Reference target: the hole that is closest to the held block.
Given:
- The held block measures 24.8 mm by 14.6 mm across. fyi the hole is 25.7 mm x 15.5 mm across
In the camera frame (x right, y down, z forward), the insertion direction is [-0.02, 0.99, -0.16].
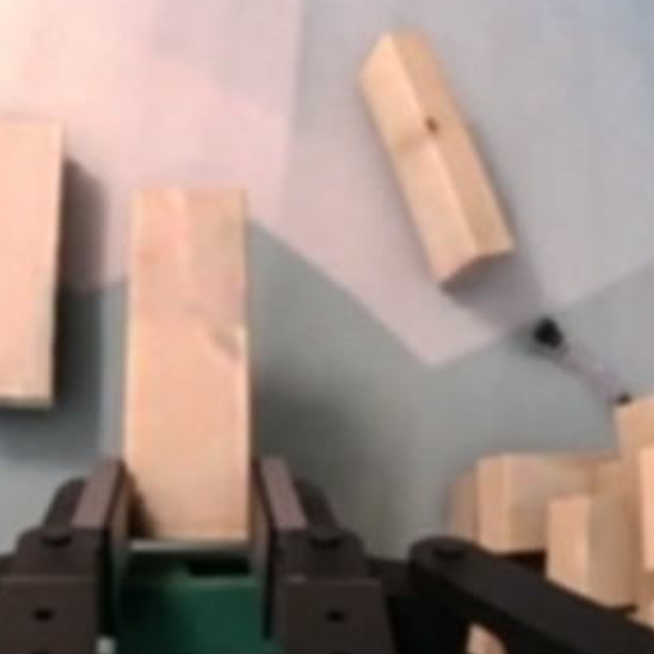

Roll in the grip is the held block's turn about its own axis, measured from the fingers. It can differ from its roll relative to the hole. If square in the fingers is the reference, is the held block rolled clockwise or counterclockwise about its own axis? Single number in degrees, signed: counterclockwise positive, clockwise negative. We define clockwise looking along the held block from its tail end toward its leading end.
-5

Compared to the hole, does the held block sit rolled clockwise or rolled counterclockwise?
clockwise
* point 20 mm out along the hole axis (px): [251, 469]
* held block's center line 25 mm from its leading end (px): [189, 421]

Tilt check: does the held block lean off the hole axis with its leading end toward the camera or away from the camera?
toward

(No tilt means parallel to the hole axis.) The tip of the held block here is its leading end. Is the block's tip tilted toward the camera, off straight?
Yes.
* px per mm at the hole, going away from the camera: 1.2
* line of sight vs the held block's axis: 89 deg
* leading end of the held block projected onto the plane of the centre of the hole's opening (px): [188, 563]

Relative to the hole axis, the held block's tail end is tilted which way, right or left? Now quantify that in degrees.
left, 1 deg
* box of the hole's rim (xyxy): [180, 555, 322, 577]
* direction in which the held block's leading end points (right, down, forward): [-0.01, 0.94, -0.35]
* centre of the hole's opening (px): [249, 566]
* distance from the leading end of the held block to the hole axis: 12 mm
